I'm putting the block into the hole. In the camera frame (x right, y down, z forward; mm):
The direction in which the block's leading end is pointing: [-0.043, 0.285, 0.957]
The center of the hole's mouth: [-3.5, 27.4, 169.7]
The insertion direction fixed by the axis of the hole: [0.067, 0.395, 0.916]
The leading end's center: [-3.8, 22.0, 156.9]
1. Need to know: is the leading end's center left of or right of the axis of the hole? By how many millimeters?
0.6 mm right

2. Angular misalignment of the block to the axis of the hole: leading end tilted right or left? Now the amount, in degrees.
6° left

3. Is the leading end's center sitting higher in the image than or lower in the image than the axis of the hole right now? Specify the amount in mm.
0.1 mm lower

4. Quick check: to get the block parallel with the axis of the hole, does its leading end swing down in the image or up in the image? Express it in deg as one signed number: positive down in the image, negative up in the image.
7
